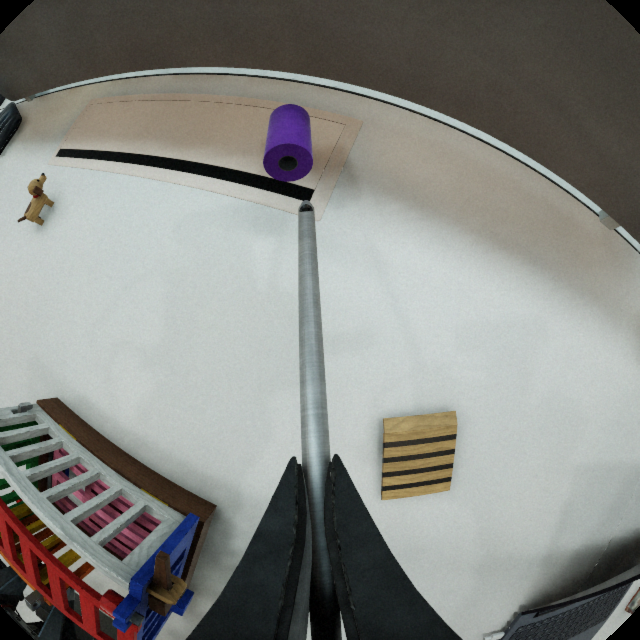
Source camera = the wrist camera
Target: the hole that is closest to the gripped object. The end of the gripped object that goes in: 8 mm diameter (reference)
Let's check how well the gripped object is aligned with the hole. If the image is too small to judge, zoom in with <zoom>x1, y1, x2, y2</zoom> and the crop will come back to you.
<zoom>250, 130, 400, 280</zoom>
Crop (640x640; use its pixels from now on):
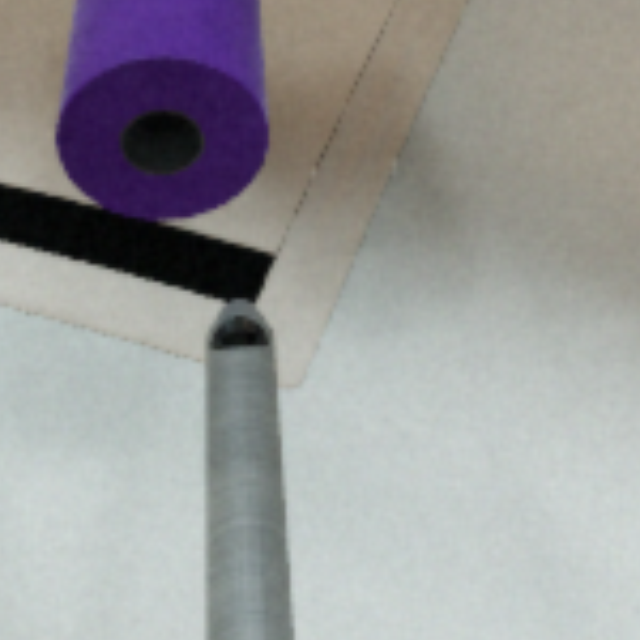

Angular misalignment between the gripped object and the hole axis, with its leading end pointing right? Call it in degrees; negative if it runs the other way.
1

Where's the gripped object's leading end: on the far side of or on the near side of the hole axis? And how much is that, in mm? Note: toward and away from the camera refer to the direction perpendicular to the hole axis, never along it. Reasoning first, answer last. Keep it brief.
Leading end at (239, 313), hole at (162, 142)
Gap along the axis ≈ 34.5 mm
Pushed straight in, it lands at (233, 148)
Its miss has a component of 6.6 px to the far side
Scale that way ≈ 5.64 px/mm
Offset = 6.6 / 5.64 = 1.2 mm
Final answer: 1.2 mm to the far side

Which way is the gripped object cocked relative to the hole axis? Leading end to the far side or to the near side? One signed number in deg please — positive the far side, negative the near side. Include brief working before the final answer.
If it were straight, the gripped object would be seen about 43° from end-on
It's seen about 33° from end-on
Its back end leans 43 - 33 = 10° to the near side, so its leading end points to the far side
Final answer: 10
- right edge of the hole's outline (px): (200, 142)
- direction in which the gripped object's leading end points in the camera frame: [-0.05, -0.82, 0.57]
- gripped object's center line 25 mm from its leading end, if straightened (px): (245, 470)
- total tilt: 11°
